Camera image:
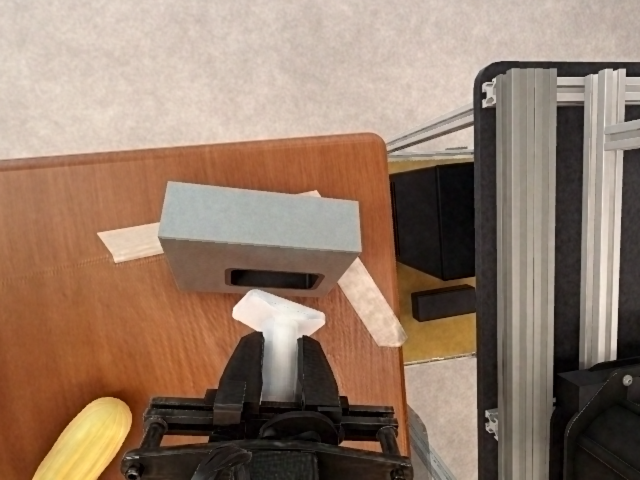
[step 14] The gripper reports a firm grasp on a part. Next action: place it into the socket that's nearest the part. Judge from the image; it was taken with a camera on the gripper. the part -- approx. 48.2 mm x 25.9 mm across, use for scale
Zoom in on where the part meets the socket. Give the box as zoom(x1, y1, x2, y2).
zoom(210, 230, 440, 460)
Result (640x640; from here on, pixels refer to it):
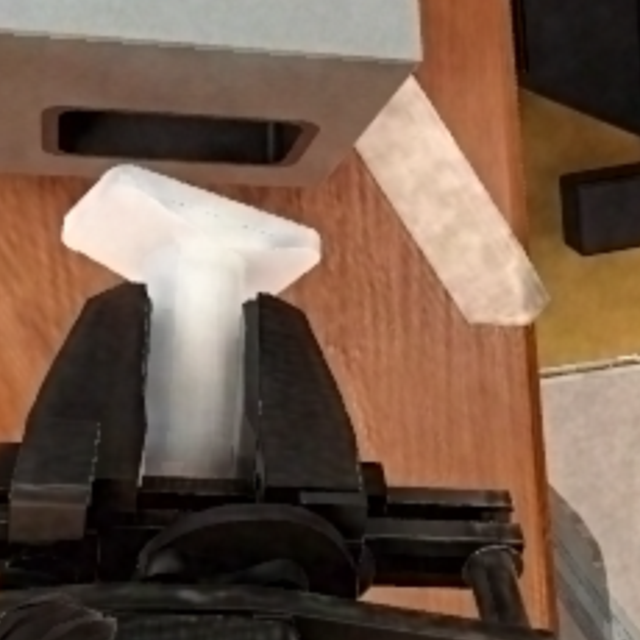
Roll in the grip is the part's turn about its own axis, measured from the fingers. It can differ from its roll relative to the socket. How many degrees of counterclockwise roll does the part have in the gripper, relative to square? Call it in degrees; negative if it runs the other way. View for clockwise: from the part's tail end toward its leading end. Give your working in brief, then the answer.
Across its leading end, its midline runs from [86, 190] to [293, 260]
Square in the fingers, that would run from [73, 220] to [312, 233]
So it's rolled about 27° clockwise
Answer: -27
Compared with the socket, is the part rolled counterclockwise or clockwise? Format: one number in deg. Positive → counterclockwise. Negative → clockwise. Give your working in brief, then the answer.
Across its leading end, its midline runs from [86, 190] to [293, 260]
Matched to the socket, that would run from [74, 216] to [311, 237]
So it's rolled about 23° clockwise
Answer: -23
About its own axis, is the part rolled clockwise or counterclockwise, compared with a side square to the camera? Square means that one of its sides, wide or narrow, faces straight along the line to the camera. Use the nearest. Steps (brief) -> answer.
Across its leading end, its midline runs from [86, 190] to [293, 260]
Square to the camera, that would run from [74, 223] to [313, 230]
So it's rolled about 29° clockwise
Answer: clockwise
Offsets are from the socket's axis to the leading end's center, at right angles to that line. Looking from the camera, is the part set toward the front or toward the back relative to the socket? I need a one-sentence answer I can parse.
It is set toward the front.
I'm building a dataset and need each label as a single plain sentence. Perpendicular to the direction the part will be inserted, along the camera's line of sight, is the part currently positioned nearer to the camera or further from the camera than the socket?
It is positioned nearer to the camera.
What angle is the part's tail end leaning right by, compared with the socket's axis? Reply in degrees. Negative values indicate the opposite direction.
-1
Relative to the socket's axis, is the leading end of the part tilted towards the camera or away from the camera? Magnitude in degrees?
away, 18°
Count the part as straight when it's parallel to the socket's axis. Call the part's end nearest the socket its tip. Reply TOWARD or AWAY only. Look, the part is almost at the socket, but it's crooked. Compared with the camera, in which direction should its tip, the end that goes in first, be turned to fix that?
TOWARD
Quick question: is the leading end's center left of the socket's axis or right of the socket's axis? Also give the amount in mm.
right, 4.2 mm
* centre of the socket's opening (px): [178, 139]
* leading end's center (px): [195, 227]
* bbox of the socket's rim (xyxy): [57, 108, 307, 165]
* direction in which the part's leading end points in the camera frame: [-0.03, -0.73, 0.68]
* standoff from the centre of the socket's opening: 21.1 mm
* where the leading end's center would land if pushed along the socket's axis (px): [198, 128]
